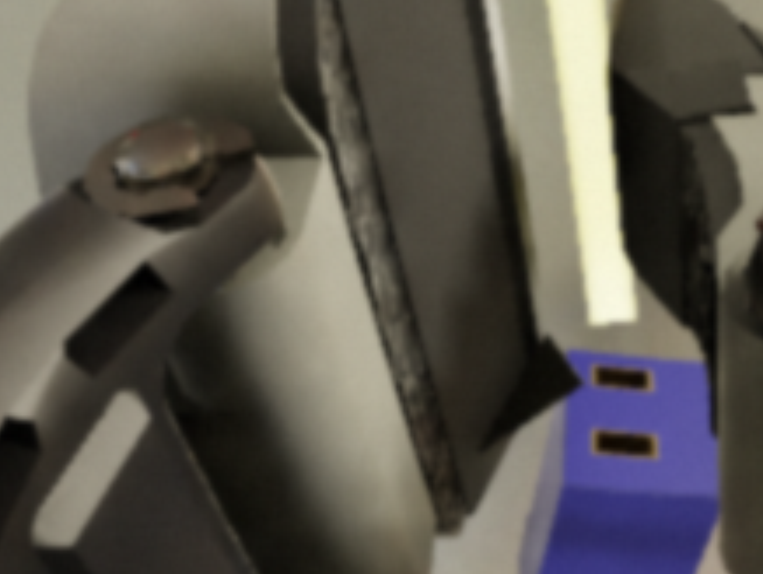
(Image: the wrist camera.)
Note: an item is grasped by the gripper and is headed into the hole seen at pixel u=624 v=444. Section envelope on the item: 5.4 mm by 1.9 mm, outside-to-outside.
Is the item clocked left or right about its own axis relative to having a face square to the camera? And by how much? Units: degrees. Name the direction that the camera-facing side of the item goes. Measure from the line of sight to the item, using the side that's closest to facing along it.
Can't tell exactly from this view: somewhere between 12° left and 18° right. I'd look again from closer, or from another side.
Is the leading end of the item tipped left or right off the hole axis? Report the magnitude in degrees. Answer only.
14° right
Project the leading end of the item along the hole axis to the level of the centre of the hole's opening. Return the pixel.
(582, 441)
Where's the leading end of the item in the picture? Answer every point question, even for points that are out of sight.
(612, 316)
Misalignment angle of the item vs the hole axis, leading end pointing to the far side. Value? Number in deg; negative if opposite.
8
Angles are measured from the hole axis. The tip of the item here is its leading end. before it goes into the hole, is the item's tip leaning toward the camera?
no
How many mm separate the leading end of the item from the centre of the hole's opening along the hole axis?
21.5 mm
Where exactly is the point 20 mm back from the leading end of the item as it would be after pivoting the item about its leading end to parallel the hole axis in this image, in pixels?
(644, 174)
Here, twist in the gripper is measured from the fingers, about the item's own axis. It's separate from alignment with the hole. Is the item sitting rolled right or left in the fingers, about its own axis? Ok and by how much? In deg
Hard to tell from this view: somewhere between 13° left and 17° right. I'd look again from closer, or from another side.
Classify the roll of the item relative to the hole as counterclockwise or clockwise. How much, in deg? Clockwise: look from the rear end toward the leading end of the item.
Hard to tell from this view: somewhere between 10° clockwise and 21° counterclockwise. I'd look again from closer, or from another side.
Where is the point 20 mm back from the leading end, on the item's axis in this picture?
(598, 183)
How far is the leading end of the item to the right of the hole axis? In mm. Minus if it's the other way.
-5.4
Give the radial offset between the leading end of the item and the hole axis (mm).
5.6
